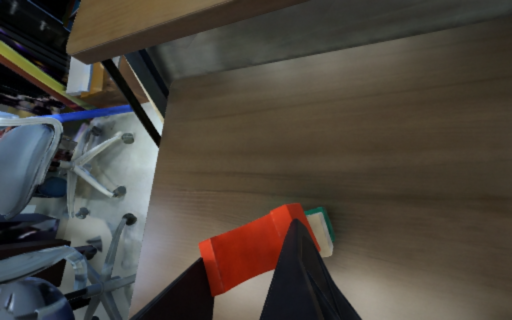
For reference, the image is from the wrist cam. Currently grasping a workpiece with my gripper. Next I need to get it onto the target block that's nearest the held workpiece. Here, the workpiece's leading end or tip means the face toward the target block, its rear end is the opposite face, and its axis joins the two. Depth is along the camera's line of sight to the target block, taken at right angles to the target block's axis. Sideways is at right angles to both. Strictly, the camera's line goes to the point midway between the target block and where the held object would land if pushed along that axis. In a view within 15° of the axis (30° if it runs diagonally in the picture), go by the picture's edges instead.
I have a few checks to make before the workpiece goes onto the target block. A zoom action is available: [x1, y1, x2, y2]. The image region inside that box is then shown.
[200, 150, 370, 320]
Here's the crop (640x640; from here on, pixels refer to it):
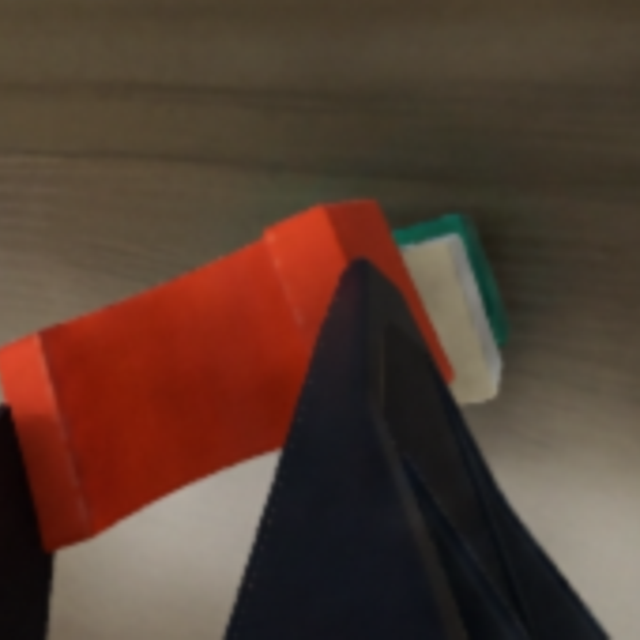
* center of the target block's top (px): (318, 349)
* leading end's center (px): (255, 345)
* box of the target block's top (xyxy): [165, 235, 501, 457]
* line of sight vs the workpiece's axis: 25.2°
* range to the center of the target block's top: 16.7 cm
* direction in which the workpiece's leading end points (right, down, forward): [0.44, 0.17, 0.88]
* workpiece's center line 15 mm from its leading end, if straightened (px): (222, 359)
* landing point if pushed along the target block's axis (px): (298, 327)
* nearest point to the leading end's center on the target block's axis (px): (277, 372)
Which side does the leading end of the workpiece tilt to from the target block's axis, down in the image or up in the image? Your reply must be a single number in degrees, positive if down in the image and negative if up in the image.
-0.1
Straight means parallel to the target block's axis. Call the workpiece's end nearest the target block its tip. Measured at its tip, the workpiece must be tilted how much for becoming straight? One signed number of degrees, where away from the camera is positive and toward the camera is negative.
+4.2°
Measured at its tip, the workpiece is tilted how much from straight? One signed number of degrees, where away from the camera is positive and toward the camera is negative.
-4.2°
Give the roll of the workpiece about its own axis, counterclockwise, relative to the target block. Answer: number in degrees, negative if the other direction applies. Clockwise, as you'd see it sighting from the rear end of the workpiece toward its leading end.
7.3
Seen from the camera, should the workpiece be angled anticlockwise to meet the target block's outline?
No
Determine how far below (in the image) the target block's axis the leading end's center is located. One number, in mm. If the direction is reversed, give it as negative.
-5.3
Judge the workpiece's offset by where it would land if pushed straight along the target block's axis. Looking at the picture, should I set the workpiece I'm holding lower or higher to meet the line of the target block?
lower
